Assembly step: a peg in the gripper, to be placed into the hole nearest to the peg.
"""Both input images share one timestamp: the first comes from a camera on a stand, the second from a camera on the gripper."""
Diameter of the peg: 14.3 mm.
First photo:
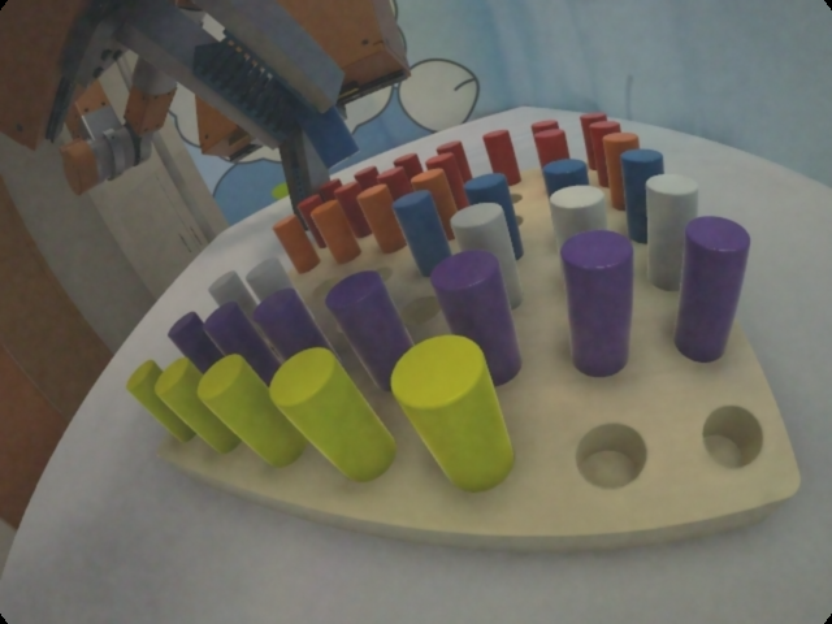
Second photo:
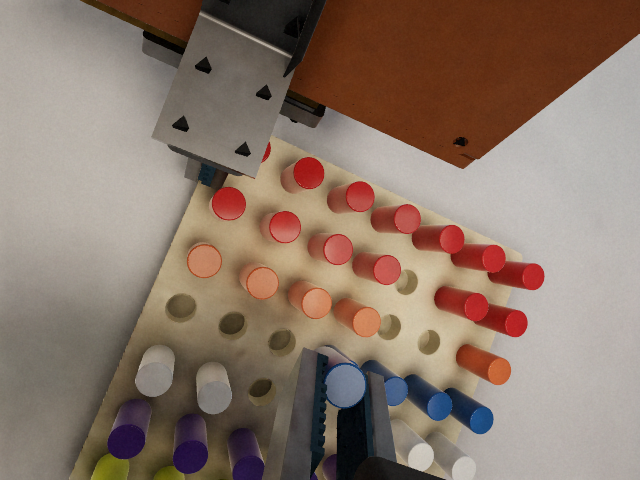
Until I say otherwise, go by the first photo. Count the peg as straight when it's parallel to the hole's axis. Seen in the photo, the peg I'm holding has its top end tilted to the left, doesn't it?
Yes
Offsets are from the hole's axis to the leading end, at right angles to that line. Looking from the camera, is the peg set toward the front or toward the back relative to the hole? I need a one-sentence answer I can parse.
It is set toward the back.
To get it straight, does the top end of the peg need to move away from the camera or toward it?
Toward
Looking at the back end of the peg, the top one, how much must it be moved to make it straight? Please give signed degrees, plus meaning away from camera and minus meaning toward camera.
-8°
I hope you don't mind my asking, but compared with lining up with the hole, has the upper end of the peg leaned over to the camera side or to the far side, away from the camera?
Far side
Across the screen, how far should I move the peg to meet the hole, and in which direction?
7.7 mm to the left
